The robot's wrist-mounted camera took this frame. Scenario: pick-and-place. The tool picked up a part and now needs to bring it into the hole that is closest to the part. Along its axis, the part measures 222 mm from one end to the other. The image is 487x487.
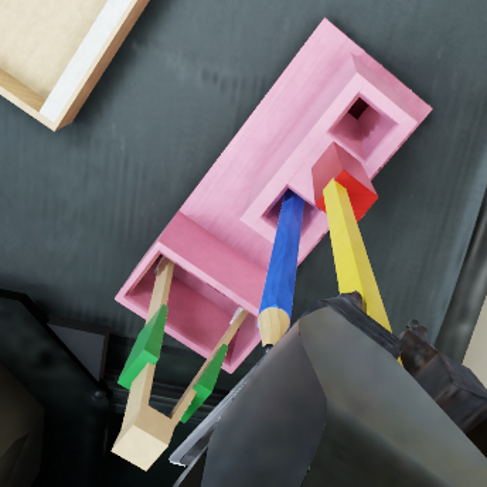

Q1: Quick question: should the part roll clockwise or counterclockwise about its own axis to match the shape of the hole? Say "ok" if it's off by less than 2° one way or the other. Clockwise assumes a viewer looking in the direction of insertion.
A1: ok

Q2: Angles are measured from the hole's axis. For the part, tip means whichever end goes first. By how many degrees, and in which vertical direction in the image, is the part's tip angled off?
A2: 4.4° down

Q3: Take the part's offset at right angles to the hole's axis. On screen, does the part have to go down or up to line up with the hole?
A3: Up

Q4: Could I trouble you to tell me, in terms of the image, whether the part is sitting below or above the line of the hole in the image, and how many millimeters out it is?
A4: Below, 13 mm

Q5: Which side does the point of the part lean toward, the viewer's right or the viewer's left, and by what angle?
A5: The viewer's left, 2.8°

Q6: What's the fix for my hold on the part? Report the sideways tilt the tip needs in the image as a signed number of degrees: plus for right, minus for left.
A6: 2.8°

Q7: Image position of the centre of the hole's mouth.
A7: (362, 128)

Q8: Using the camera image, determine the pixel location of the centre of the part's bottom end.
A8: (336, 165)

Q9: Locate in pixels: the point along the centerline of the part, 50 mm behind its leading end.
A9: (344, 193)

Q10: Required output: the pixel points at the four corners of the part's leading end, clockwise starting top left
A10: (333, 140), (361, 162), (338, 190), (310, 168)

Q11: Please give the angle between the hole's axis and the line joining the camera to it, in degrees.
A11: 12.5°

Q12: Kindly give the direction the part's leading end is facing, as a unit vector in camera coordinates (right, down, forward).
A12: [-0.06, -0.29, 0.95]

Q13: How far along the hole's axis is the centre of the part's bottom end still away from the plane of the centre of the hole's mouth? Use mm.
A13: Hard to tell from nearly end-on: about 5 to 33 mm. A side view would settle it.

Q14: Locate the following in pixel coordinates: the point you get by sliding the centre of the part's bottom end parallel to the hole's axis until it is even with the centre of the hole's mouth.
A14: (335, 157)

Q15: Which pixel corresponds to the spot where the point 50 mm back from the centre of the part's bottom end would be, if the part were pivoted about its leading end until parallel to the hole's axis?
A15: (337, 204)
